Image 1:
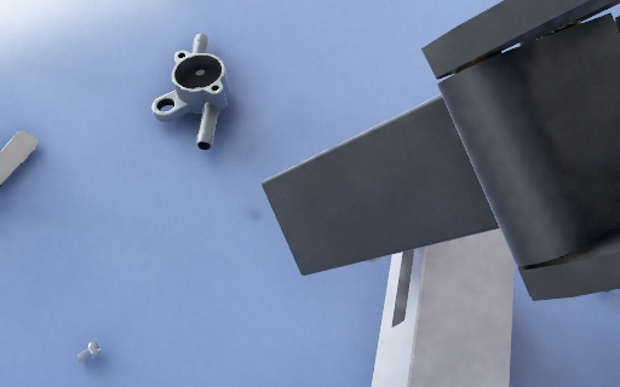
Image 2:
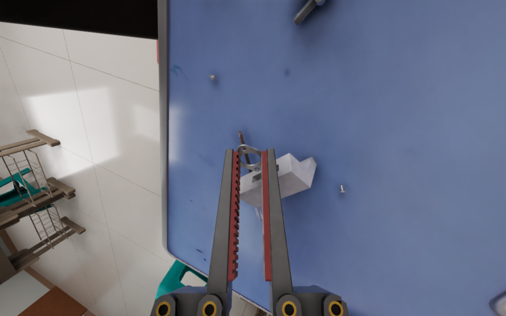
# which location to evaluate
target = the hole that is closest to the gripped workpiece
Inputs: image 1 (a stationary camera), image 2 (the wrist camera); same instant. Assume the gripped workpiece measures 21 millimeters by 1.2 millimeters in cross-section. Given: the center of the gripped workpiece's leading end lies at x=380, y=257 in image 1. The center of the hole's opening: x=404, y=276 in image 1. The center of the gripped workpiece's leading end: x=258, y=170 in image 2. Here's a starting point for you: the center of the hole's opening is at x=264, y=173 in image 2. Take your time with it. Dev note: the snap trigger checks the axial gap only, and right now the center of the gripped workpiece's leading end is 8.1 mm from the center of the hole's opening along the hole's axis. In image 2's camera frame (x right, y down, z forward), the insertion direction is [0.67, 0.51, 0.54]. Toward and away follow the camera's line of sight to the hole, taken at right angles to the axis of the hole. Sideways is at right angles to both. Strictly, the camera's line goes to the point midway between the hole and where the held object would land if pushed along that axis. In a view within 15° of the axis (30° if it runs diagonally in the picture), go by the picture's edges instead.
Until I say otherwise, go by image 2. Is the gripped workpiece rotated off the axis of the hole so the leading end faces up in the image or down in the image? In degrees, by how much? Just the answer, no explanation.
12 degrees down
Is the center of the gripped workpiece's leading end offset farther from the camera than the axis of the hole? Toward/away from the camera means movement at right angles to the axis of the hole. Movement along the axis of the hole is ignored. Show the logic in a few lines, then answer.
Image 2: leading end at x=258, y=170, hole at x=264, y=173
Image 1: leading end at x=380, y=257, hole at x=404, y=276
Let g be the gap along the axis, d the offset away from image 2's camera, and s the offset downward in image 2
s ≈ 0.8 mm
In image 2 it looks 5.1 mm out along the axis: 0.79 g + 0.62 d = 5.1
In image 1 it looks -1.8 mm across the axis (down is positive): 0.96 d + 0.28 s = -1.8
Solving: g = 8.1 mm, d = -2.1 mm
=> no
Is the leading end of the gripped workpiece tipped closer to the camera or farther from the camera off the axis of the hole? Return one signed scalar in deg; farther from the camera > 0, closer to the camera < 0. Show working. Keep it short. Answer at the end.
If it were straight, the gripped workpiece would be seen about 54° from end-on
It's seen about 39° from end-on
Its tail end leans 54 - 39 = 15° closer to the camera, so its leading end points farther from the camera
=> 15
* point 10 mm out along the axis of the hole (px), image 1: x=368, y=260
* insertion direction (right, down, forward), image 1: [0.89, 0.39, 0.25]
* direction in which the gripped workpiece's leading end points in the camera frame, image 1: [0.74, 0.67, 0.09]
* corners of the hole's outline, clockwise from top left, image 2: x=252, y=176, x=278, y=164, x=278, y=170, x=252, y=183
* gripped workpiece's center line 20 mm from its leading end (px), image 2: x=247, y=154
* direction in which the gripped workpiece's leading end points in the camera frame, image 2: [0.38, 0.57, 0.73]
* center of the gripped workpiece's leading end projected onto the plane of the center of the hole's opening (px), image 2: x=265, y=175
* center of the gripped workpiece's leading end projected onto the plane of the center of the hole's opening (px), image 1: x=409, y=270
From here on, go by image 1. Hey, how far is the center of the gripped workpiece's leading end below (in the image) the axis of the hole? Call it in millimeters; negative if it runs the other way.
-1.8
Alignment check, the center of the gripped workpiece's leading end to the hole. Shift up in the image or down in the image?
down
